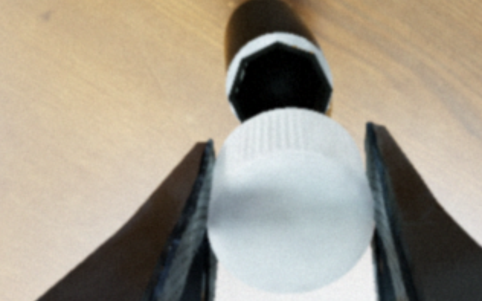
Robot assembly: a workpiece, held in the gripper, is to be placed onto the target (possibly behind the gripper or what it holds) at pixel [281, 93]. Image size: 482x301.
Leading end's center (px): (289, 176)
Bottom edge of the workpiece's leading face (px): (288, 239)
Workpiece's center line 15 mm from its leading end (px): (292, 223)
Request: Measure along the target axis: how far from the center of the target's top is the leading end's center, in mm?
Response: Hard to tell from nearly end-on: about 10 to 23 mm. A side view would help.
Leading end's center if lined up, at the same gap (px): (282, 106)
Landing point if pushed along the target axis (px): (286, 153)
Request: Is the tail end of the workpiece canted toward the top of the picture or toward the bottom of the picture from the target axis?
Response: Down
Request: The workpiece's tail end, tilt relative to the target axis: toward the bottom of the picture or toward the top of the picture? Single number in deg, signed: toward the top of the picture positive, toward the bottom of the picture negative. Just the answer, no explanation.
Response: -15
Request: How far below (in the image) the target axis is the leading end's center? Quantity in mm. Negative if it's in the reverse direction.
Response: 14.5
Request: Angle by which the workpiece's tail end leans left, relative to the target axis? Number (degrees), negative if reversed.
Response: 0
